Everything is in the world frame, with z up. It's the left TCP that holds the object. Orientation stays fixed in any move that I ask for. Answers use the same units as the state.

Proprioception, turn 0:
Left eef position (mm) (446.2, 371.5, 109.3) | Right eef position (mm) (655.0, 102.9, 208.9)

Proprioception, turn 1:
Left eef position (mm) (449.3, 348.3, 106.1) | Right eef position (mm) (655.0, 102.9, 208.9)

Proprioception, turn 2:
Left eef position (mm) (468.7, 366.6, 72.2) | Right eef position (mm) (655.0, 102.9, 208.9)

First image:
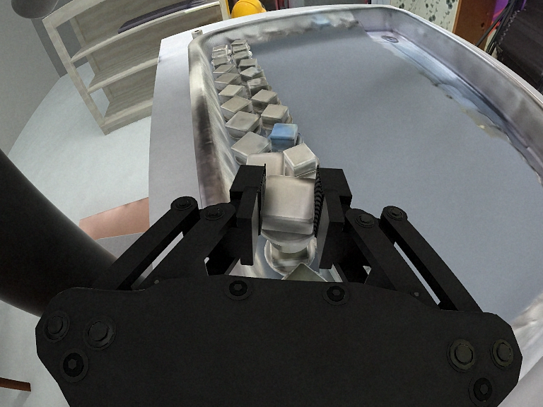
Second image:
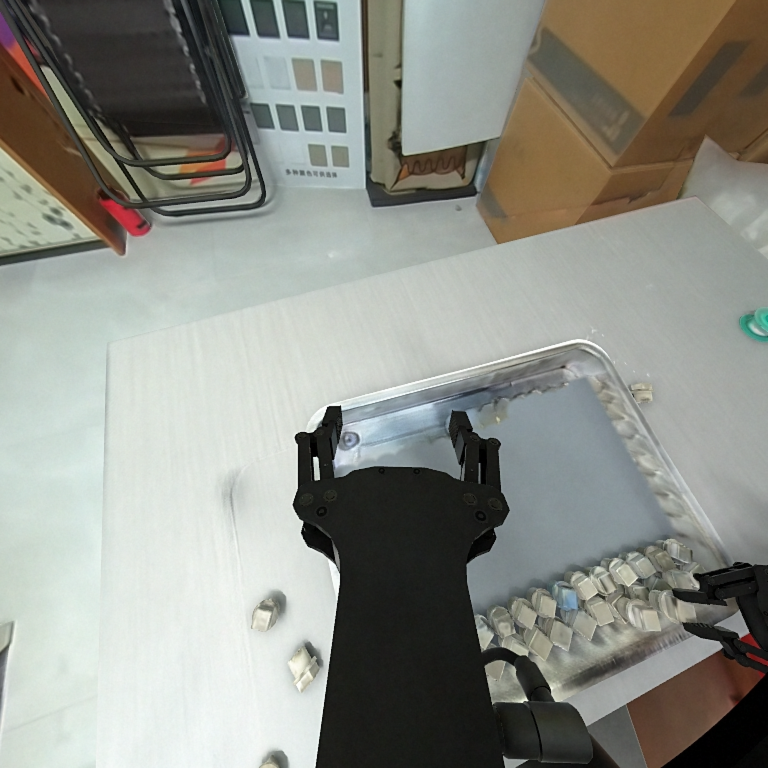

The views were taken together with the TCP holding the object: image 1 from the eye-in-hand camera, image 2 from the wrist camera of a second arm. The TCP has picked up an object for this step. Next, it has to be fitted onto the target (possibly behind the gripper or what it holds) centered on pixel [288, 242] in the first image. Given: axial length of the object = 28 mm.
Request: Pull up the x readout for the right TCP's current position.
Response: 655.0
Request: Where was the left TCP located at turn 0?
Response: (446.2, 371.5, 109.3)
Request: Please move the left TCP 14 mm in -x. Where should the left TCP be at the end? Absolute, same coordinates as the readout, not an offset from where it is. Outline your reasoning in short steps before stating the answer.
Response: Now at (468.7, 366.6, 72.2)
Move by (-14.0, 0.0, 0.0)
x: 468.7 - 14.0 = 454.7
y: 366.6 + 0.0 = 366.6
z: 72.2 + 0.0 = 72.2
=> (454.7, 366.6, 72.2)
